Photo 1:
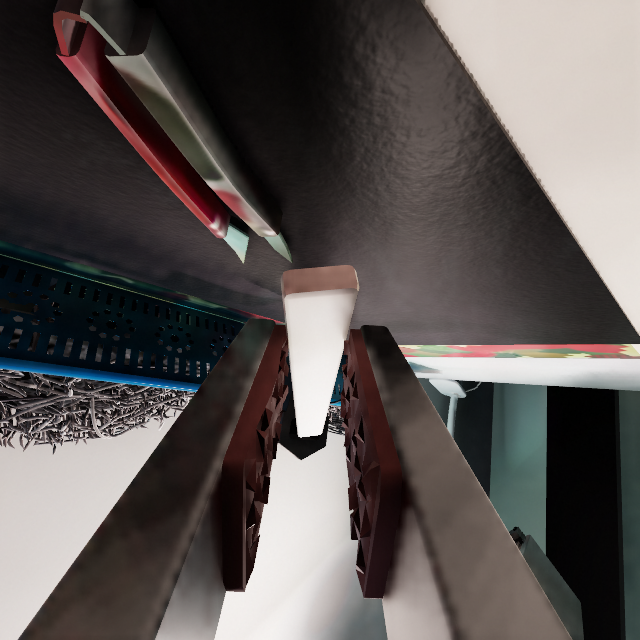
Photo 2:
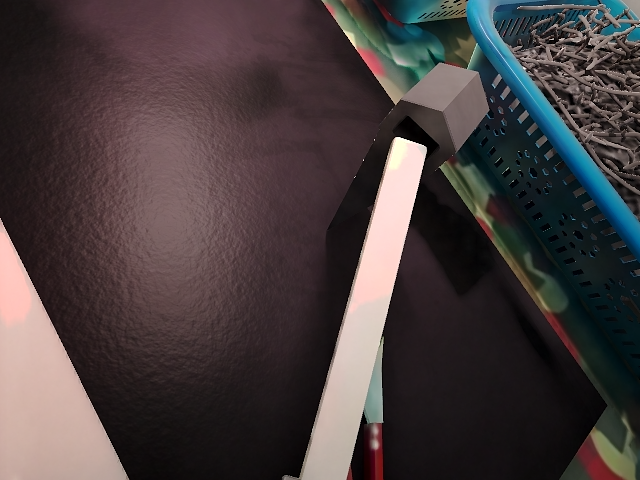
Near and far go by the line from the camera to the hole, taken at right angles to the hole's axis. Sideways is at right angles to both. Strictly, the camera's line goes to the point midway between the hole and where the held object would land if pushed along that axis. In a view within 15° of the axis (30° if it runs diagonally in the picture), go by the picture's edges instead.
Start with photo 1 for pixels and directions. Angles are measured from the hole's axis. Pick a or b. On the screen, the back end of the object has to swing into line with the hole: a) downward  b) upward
a
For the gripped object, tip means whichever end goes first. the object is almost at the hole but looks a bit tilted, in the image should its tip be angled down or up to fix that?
its tip should be angled up.
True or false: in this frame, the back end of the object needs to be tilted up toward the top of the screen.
False
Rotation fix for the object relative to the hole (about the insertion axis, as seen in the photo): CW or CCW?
CW
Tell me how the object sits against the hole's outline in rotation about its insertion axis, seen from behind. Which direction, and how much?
Counterclockwise, 11 degrees
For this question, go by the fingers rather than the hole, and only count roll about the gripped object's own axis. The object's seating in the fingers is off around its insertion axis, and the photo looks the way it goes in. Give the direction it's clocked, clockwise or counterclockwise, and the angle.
counterclockwise, 10°
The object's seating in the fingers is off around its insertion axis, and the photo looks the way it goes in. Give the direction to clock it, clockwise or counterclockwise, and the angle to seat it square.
clockwise, 10°
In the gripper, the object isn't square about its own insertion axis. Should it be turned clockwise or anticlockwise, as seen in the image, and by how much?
clockwise, 10°
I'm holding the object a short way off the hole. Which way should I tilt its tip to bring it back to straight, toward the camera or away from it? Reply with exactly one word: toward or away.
toward
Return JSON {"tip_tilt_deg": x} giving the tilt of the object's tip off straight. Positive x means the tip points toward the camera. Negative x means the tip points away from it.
{"tip_tilt_deg": -28}
